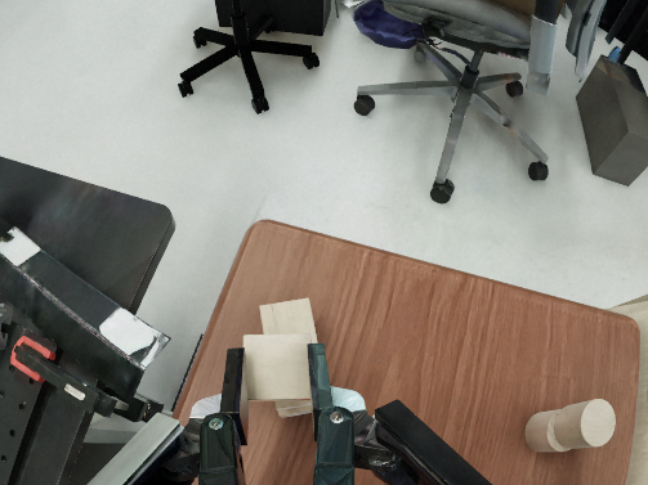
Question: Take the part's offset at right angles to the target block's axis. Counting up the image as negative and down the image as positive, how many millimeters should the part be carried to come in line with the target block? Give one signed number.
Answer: -3.8 mm
